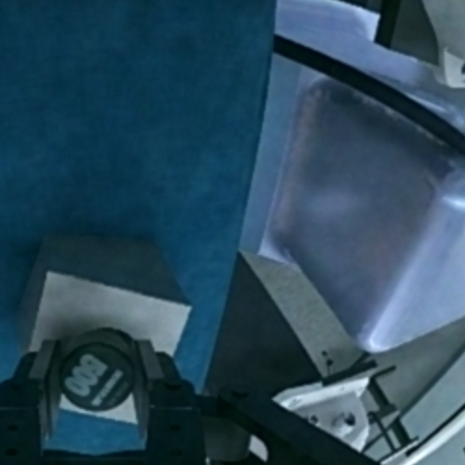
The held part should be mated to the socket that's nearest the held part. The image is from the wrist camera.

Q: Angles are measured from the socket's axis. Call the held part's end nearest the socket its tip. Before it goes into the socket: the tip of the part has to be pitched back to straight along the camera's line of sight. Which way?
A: Toward the lens

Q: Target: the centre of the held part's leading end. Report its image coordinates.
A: [97, 363]

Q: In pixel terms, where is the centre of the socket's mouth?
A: [105, 360]

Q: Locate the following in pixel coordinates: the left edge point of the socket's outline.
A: [69, 362]

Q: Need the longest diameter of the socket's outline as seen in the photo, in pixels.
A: 72

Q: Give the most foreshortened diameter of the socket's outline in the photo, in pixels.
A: 63

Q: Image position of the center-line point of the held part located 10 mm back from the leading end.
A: [97, 373]

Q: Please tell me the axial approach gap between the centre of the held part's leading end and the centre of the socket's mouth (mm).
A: 3

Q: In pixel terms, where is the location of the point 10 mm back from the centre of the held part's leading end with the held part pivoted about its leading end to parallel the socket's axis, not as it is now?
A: [97, 376]

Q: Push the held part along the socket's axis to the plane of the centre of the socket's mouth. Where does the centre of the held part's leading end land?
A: [97, 360]
